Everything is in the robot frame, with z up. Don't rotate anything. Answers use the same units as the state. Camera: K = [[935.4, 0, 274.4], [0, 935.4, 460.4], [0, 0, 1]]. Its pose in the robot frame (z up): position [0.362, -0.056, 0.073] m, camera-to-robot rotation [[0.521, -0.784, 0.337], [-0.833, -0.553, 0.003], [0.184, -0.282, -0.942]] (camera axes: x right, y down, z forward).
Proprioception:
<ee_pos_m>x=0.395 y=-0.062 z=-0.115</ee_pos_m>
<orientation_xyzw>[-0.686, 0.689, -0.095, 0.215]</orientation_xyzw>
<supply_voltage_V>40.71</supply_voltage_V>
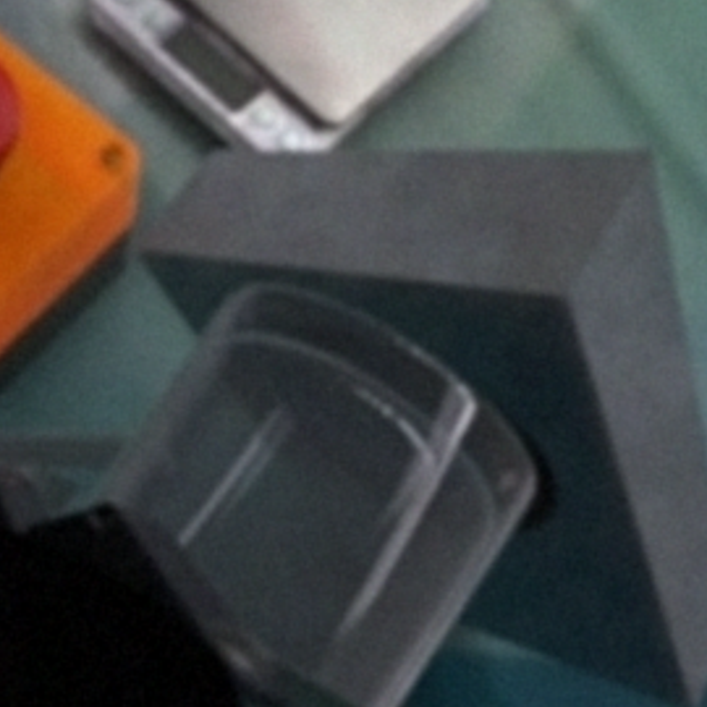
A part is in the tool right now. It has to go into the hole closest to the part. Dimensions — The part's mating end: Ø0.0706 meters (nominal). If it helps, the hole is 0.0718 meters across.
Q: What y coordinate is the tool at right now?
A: -0.062
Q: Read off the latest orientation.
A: [-0.686, 0.689, -0.095, 0.215]
